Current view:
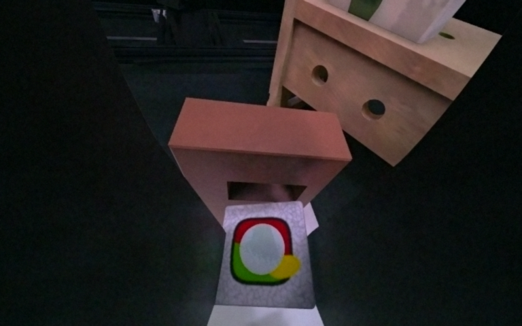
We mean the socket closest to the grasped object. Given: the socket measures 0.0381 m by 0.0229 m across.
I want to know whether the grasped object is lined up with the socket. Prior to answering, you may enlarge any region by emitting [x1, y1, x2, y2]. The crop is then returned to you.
[160, 116, 370, 326]
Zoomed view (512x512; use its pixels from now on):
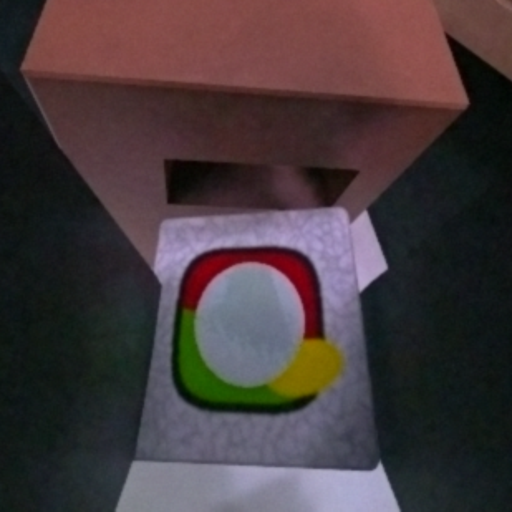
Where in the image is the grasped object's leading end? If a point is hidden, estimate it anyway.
(259, 230)
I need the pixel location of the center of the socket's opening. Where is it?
(256, 188)
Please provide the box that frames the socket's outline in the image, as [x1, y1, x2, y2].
[163, 158, 361, 212]
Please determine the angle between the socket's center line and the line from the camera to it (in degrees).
66°
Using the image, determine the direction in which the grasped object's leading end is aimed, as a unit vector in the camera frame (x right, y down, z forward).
[0.01, -0.83, 0.56]
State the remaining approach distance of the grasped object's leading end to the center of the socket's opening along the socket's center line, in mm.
7.9 mm
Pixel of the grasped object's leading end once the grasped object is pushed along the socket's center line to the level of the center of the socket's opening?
(259, 195)
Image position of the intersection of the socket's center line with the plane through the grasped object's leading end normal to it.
(256, 224)
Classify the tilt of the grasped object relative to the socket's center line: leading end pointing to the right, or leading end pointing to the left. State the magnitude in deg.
Right, 1°
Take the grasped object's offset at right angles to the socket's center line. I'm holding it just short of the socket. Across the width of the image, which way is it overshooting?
To the right.
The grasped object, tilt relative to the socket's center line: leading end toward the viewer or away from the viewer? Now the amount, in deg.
Away, 1°
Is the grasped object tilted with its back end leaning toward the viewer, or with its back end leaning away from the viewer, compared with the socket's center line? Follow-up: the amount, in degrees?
Toward, 1°
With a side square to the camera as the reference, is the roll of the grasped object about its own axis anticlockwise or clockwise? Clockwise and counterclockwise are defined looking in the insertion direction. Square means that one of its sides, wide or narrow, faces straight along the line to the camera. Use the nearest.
Anticlockwise
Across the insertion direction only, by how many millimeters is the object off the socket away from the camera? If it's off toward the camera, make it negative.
+3.5 mm
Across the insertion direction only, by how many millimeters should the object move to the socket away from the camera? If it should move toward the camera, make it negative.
-3.5 mm
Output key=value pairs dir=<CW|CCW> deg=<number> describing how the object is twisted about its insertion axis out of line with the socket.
dir=CCW deg=19
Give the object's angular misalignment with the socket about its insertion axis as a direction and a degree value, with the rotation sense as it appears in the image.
anticlockwise 19 deg
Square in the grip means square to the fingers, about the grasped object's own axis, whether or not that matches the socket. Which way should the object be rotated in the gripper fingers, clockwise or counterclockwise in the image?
Clockwise
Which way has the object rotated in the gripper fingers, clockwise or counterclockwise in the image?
Counterclockwise
